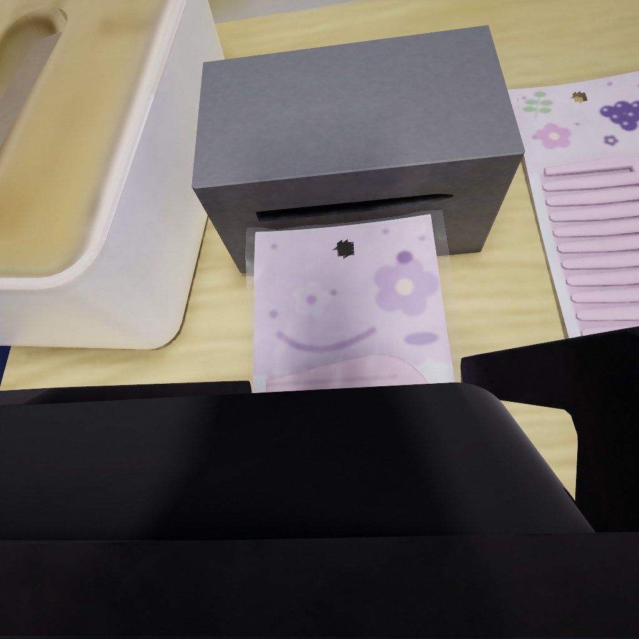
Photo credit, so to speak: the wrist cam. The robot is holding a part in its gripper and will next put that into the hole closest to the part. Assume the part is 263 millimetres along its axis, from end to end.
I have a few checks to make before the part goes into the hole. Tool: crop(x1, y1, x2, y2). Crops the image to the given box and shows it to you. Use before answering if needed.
crop(110, 60, 470, 420)
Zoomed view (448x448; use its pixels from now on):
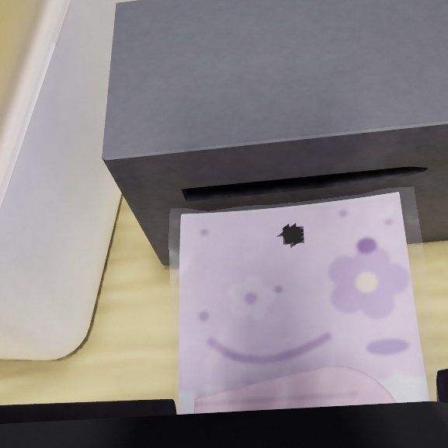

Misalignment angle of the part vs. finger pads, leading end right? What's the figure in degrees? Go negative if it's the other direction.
-1

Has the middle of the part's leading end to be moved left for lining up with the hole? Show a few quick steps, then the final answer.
Leading end at [290, 198], hole at [302, 183]
Gap along the axis ≈ 4.7 mm
Pushed straight in, it lands at [289, 184]
Its miss has a component of 13.8 px left
Scale that way ≈ 3.72 px/mm
Offset = 13.8 / 3.72 = 3.7 mm
So: no

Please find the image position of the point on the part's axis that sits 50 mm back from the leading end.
[304, 380]

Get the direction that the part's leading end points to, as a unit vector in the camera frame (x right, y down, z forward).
[-0.05, -0.93, 0.37]

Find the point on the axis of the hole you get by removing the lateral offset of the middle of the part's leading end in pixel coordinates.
[304, 198]
